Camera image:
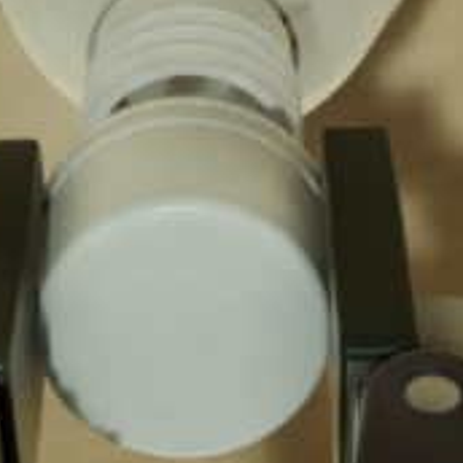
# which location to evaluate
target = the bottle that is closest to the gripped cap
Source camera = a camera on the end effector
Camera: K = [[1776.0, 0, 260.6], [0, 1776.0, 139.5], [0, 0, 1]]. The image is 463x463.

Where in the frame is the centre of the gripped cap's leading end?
x=187, y=232
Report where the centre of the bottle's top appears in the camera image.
x=190, y=153
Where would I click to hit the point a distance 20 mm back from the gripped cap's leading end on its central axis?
x=184, y=319
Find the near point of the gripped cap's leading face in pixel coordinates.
x=191, y=94
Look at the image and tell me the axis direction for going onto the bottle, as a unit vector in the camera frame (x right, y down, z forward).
[-0.02, -0.56, 0.83]
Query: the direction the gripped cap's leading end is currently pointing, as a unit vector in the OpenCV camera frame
[-0.02, -0.39, 0.92]
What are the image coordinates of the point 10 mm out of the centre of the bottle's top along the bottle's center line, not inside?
x=188, y=203
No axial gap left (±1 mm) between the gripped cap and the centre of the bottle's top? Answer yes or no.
No
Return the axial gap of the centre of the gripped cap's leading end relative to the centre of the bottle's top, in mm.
15.2 mm
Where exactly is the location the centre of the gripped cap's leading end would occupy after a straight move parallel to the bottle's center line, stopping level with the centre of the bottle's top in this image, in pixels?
x=189, y=154
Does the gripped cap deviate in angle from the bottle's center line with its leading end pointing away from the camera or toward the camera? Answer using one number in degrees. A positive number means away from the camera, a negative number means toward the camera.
11
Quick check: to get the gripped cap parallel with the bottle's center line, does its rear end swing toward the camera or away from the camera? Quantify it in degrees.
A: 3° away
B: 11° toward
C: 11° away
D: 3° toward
C
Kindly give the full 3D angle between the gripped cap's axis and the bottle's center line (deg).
11°
